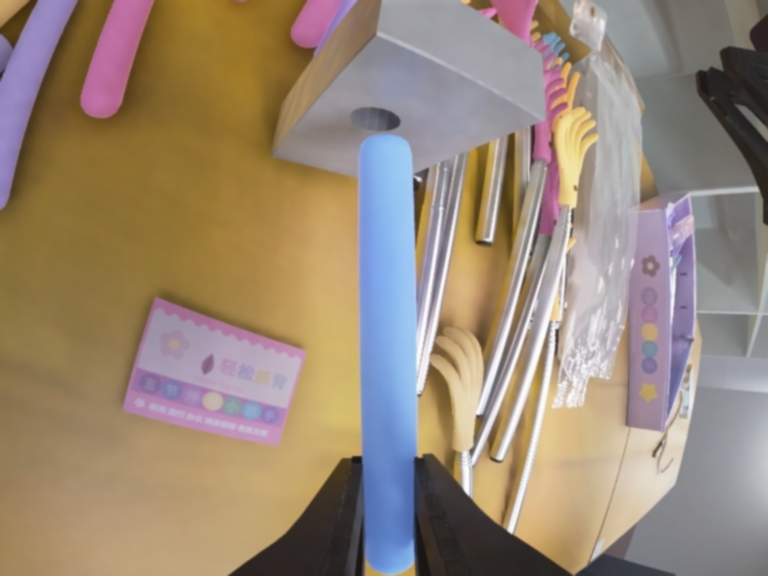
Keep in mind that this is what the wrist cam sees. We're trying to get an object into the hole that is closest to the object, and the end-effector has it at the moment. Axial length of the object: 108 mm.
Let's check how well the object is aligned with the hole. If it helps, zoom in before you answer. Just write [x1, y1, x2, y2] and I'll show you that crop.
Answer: [200, 60, 520, 380]
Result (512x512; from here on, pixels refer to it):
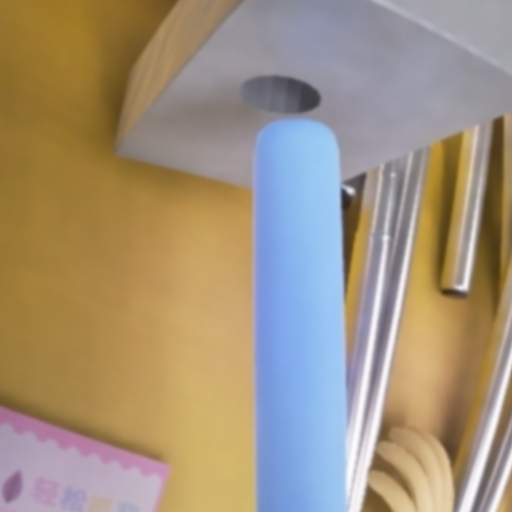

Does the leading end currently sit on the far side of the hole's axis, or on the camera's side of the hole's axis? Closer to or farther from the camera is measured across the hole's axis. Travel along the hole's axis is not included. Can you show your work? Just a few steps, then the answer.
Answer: Leading end at [295, 132], hole at [279, 95]
Gap along the axis ≈ 8.6 mm
Pushed straight in, it lands at [301, 84]
Its miss has a component of 13.4 px towards the camera
Scale that way ≈ 2.91 px/mm
Offset = 13.4 / 2.91 = 4.6 mm
Answer: camera's side

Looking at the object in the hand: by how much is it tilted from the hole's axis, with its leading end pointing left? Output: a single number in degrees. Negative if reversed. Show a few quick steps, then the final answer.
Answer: Leading end at [295, 132]
50 mm back along its center line: [301, 468]
If it were straight, that would be at [257, 466]
The difference has a component of 43.2 px right
At about 7.07 px/mm, that's 43.2 / 7.07 = 6.1 mm
Its tail end leans asin(6.1 / 50) = 7° that way, so its leading end points left
Answer: 7

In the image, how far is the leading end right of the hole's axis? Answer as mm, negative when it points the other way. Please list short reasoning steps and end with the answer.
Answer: Leading end at [295, 132], hole at [279, 95]
Gap along the axis ≈ 8.6 mm
Pushed straight in, it lands at [301, 84]
Its miss has a component of 20.2 px right
Scale that way ≈ 6.26 px/mm
Offset = 20.2 / 6.26 = 3.2 mm
Answer: 3.2

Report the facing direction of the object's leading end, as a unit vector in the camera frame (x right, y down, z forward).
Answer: [-0.01, -1.00, 0.07]

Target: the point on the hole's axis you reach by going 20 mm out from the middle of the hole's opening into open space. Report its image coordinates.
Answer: [265, 208]

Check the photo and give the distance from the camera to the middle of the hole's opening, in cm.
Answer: 10.7 cm
